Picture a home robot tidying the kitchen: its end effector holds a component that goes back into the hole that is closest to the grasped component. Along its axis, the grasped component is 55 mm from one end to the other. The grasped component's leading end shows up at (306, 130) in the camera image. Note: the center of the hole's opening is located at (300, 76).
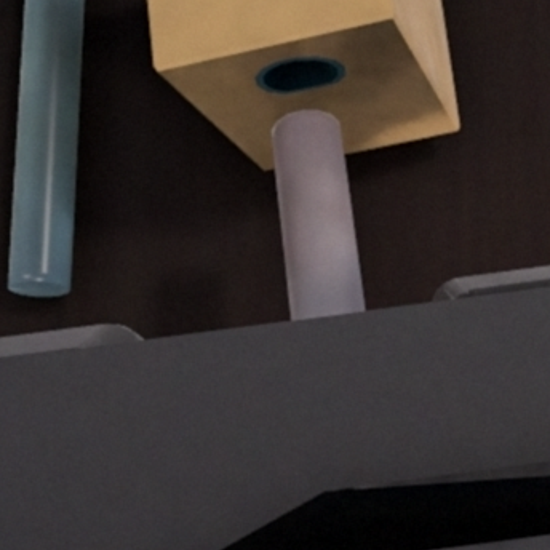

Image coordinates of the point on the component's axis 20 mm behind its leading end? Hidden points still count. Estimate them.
(325, 287)

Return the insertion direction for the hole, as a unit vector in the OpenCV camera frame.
[-0.12, -0.96, 0.25]

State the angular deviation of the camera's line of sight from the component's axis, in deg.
54°

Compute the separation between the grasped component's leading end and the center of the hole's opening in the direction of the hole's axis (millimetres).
7 mm

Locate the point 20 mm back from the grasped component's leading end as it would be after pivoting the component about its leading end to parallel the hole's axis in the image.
(326, 305)

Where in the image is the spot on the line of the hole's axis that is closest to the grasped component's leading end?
(307, 135)

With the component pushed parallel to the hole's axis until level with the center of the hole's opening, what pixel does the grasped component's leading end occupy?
(298, 70)

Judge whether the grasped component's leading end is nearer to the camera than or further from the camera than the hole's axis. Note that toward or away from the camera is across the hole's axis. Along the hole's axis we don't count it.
Nearer

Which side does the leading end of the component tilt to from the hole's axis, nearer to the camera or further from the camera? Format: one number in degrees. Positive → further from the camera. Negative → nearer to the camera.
14

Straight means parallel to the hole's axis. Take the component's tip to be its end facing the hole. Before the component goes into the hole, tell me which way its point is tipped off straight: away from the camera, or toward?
Away

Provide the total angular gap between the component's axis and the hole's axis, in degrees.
14°
